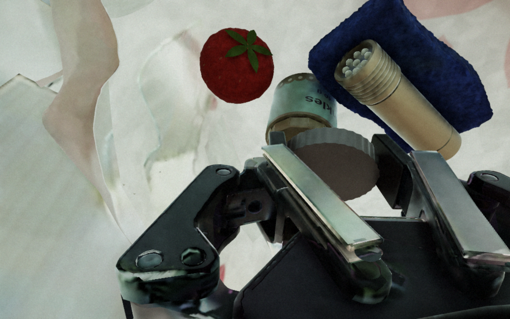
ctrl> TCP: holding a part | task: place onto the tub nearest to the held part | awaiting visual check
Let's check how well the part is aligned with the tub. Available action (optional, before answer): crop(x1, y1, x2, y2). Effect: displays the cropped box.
crop(210, 0, 450, 240)
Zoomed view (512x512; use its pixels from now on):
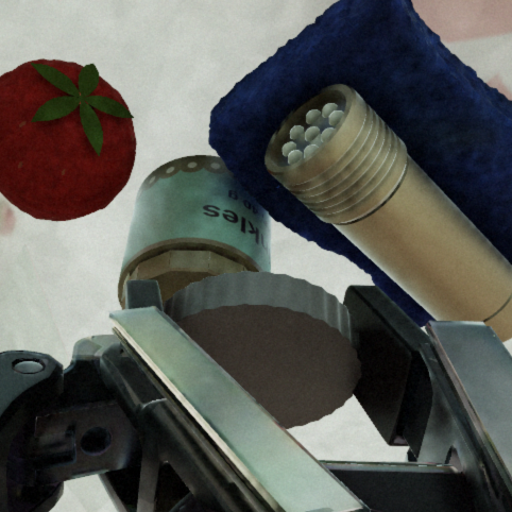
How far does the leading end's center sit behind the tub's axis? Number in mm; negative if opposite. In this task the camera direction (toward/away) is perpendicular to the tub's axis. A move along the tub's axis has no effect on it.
-26.6
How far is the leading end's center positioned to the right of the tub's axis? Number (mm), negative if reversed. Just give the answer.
16.5
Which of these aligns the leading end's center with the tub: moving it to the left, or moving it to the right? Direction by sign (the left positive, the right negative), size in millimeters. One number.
16.5
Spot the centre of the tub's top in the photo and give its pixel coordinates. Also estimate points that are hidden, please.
[190, 317]
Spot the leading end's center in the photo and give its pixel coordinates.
[250, 342]
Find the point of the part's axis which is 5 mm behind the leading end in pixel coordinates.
[250, 358]
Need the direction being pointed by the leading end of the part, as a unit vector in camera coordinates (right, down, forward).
[0.16, -0.77, 0.62]
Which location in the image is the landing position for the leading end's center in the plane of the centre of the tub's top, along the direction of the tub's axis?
[254, 256]
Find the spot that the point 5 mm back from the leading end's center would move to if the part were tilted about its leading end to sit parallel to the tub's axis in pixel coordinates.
[250, 358]
